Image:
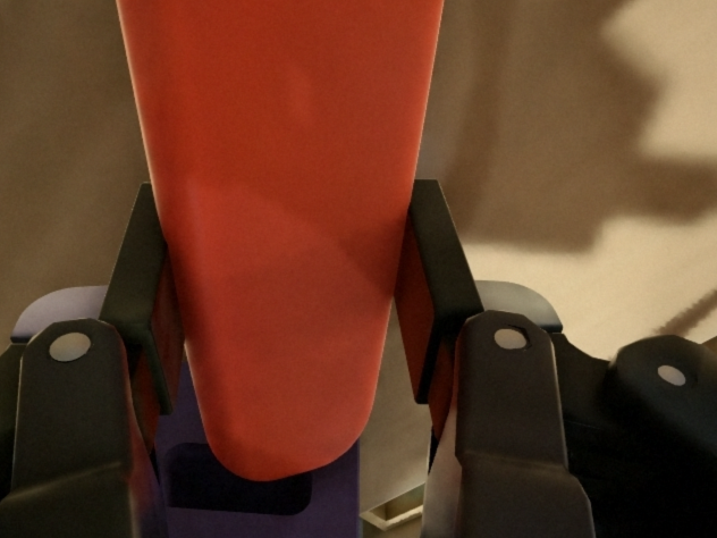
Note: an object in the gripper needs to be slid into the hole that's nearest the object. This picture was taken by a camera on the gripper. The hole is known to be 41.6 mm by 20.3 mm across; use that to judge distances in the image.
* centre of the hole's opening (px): [235, 477]
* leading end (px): [288, 450]
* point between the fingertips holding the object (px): [290, 221]
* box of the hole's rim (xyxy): [153, 442, 313, 515]
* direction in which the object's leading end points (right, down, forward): [-0.03, 0.74, 0.67]
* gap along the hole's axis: 11.6 mm
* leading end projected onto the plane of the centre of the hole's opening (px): [288, 476]
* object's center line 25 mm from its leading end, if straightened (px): [287, 384]

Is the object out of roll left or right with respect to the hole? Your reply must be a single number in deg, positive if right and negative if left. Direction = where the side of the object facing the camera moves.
+23

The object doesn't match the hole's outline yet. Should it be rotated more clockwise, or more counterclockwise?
It should be rotated more clockwise.

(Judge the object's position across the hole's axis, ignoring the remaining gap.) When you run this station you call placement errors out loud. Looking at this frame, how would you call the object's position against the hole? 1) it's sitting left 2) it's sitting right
2

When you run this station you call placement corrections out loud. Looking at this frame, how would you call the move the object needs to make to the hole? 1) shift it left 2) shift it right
1

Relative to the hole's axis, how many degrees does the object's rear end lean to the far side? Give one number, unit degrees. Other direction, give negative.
0

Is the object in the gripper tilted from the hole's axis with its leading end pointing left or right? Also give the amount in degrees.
0°

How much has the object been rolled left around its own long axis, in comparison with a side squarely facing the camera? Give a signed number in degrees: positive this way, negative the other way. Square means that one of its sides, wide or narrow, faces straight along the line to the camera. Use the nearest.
-17

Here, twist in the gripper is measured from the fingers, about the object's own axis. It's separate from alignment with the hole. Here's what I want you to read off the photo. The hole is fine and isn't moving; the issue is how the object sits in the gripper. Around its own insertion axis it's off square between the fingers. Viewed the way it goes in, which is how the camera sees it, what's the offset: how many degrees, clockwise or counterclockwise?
16 degrees counterclockwise

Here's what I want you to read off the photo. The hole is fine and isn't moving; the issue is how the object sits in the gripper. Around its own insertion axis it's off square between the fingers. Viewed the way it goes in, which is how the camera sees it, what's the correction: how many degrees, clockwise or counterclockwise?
16 degrees clockwise
